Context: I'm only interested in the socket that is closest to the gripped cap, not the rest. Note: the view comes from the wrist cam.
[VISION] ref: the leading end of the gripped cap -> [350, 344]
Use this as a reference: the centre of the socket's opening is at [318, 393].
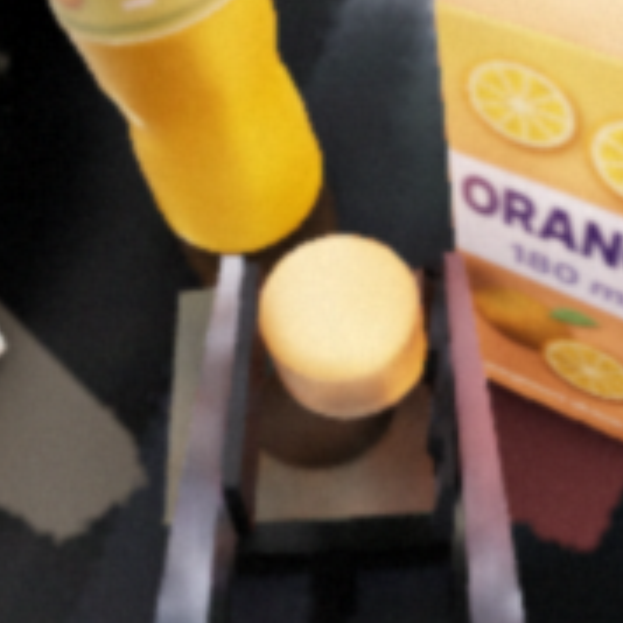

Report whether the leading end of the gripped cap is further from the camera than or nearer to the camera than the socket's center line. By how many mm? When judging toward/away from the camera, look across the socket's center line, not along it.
1.9 mm further
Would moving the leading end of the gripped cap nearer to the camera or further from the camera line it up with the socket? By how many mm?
1.9 mm nearer
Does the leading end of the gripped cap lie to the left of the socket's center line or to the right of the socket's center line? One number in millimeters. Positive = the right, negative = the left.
9.8
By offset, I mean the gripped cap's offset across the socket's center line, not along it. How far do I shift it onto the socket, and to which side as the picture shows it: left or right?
9.8 mm to the left
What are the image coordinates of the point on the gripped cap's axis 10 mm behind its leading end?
[343, 324]
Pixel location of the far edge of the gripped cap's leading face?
[324, 281]
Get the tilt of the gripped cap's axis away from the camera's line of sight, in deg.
24
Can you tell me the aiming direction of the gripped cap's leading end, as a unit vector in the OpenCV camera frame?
[0.16, 0.47, 0.87]
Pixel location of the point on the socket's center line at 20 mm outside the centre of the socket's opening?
[300, 353]
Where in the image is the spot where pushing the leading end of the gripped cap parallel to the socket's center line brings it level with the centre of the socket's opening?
[358, 369]
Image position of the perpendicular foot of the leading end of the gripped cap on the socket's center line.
[307, 369]
